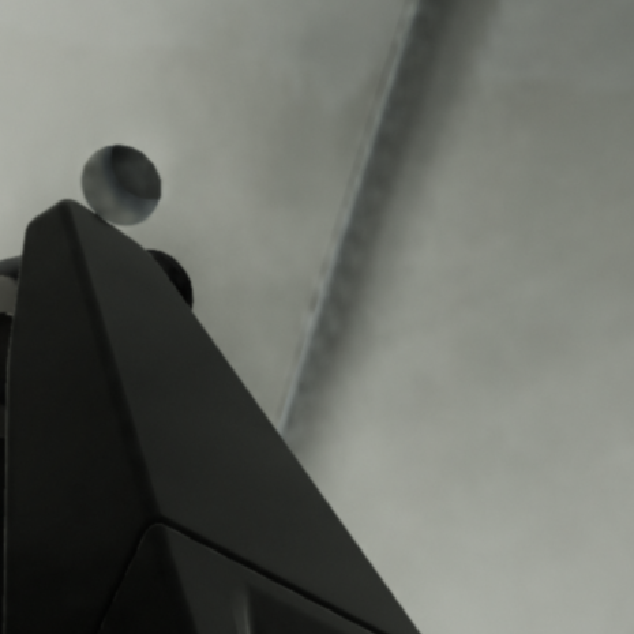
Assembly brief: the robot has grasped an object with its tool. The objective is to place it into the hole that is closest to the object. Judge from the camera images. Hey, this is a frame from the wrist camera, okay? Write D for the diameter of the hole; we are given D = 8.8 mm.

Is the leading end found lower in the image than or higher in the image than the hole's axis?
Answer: Lower
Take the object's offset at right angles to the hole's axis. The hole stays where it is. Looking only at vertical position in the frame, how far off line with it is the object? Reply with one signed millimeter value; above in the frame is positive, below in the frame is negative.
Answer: -3.7 mm
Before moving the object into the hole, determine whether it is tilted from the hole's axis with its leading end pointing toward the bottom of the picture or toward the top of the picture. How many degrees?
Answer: Down, 9.9°
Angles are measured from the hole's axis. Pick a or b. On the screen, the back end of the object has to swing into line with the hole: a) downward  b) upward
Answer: a
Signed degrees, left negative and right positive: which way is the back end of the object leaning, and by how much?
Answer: -8.5°
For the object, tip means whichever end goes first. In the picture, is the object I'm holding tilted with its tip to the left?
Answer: No
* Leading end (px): (153, 292)
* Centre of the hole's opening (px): (120, 185)
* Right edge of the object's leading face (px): (194, 301)
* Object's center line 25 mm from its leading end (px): (9, 346)
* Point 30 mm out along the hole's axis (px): (6, 282)
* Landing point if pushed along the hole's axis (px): (206, 230)
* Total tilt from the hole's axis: 13.1°
